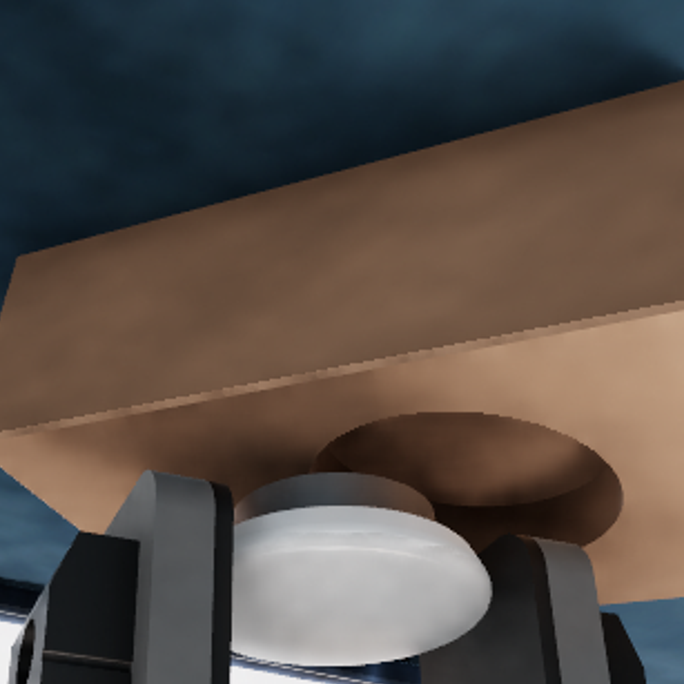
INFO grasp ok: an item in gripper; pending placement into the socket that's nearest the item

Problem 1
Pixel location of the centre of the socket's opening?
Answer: (463, 496)

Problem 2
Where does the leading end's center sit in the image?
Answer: (332, 521)

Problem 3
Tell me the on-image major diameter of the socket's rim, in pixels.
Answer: 315

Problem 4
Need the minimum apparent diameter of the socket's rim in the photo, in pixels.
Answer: 153

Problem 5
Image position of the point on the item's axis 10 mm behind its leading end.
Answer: (335, 620)

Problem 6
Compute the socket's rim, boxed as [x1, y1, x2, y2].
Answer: [309, 411, 623, 566]

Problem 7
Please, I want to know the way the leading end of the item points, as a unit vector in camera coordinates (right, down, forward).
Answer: [-0.02, -0.87, 0.50]

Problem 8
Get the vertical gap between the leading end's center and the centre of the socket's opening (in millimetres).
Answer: 4.1

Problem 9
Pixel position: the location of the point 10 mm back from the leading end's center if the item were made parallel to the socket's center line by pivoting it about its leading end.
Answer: (320, 618)

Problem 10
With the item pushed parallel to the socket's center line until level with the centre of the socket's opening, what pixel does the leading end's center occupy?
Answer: (337, 484)

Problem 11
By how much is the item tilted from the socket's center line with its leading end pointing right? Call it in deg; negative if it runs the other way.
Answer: -8

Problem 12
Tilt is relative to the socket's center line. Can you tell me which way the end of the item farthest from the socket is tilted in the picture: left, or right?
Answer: Right

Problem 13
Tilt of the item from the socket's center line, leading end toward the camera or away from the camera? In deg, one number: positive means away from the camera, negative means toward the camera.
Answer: -1

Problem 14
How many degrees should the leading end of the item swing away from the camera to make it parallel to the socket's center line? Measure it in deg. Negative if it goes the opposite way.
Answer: +1
